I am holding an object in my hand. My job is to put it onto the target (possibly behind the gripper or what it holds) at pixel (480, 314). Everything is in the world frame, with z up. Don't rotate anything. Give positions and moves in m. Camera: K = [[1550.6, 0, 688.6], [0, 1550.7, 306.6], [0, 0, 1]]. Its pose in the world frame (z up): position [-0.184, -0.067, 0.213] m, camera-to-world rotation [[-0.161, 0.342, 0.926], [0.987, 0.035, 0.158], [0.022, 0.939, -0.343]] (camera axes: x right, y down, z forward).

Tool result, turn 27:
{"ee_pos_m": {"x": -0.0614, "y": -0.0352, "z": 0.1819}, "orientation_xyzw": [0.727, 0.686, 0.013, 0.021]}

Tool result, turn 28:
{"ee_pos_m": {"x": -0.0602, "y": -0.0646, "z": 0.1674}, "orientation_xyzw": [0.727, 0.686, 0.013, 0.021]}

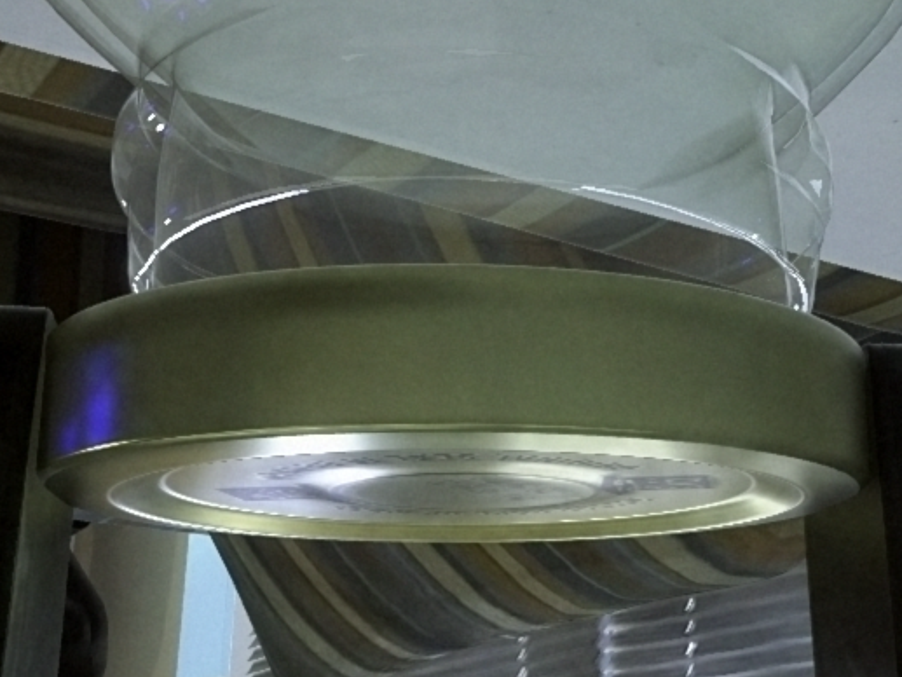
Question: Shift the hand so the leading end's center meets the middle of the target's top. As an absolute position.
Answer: {"x": -0.0601, "y": -0.0637, "z": 0.1623}

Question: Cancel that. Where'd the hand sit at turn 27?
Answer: {"x": -0.0614, "y": -0.0352, "z": 0.1819}
